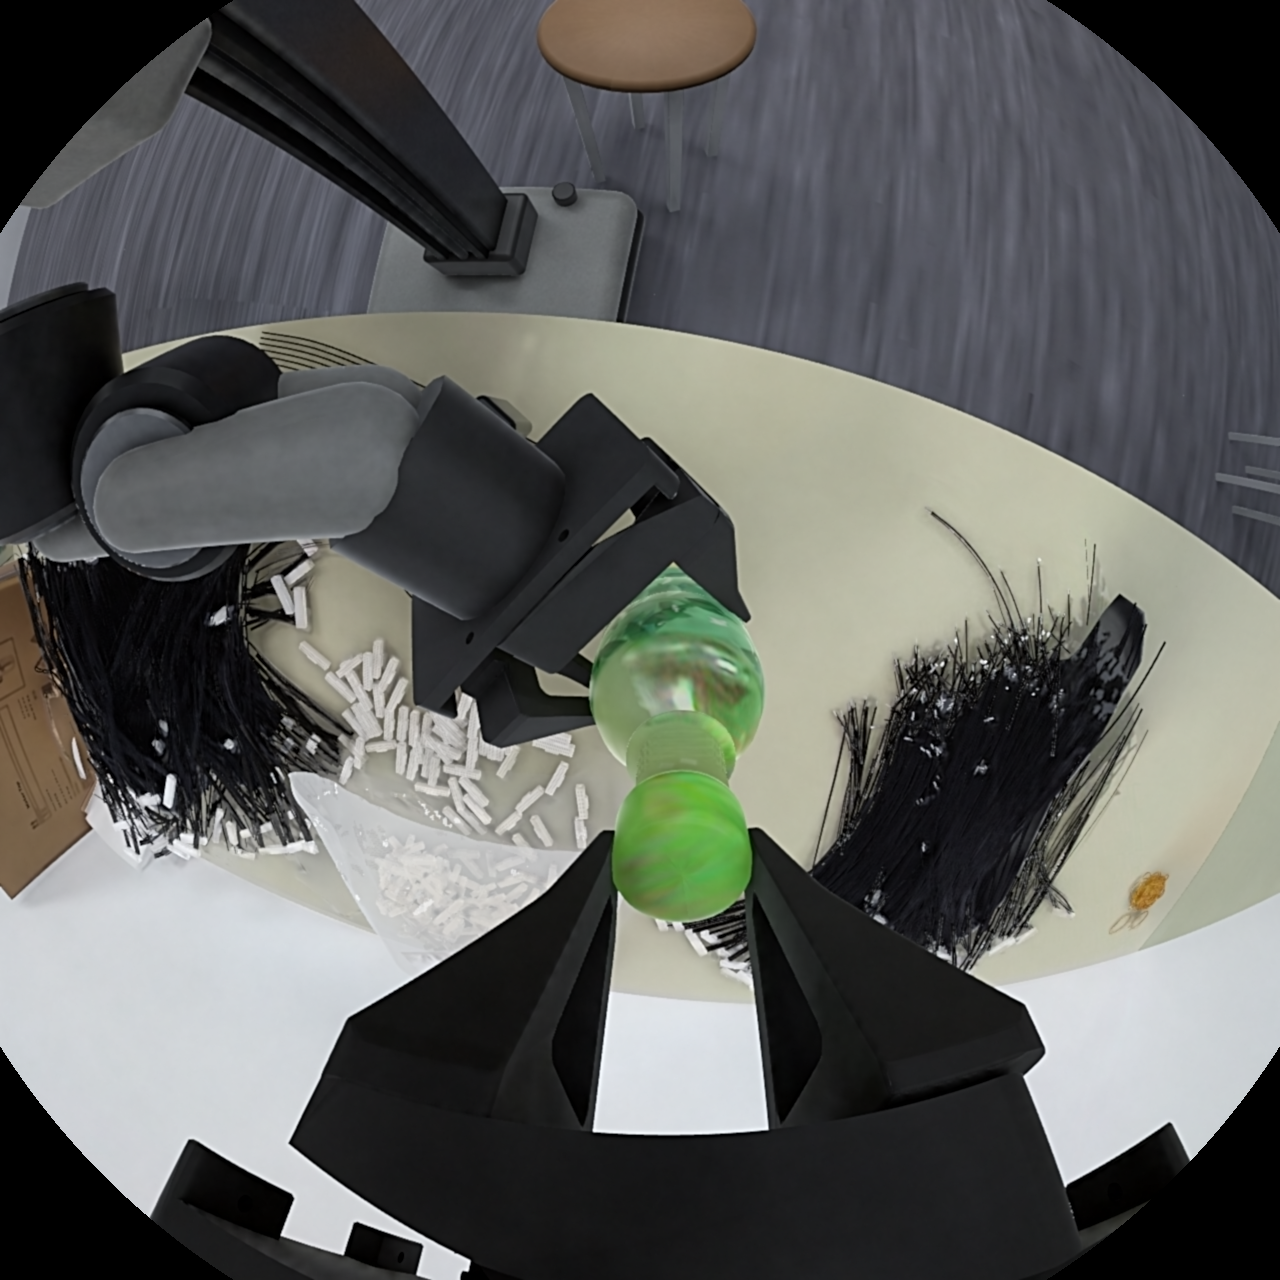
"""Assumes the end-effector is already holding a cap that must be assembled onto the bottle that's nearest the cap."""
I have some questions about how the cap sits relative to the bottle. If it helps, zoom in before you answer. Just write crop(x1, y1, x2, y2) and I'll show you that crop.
crop(580, 670, 820, 910)
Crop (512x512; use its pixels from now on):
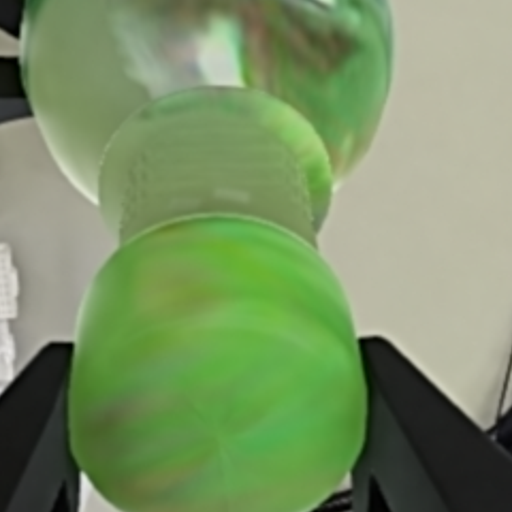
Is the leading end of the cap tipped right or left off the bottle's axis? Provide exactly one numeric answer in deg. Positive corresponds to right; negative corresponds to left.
-1
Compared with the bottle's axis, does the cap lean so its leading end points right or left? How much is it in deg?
Left, 1°
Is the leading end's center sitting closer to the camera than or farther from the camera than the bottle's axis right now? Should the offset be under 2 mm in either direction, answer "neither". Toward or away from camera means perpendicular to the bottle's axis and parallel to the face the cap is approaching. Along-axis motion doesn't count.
neither
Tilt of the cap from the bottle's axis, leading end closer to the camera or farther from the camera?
Farther
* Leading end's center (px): (214, 330)
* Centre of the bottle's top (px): (218, 271)
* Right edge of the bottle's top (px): (321, 267)
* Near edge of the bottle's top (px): (216, 186)
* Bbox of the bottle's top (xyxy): [116, 186, 319, 347]
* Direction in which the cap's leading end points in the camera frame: [0.05, -0.22, 0.98]
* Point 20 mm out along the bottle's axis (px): (221, 385)
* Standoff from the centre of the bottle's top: 11.2 mm
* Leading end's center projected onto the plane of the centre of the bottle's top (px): (213, 270)
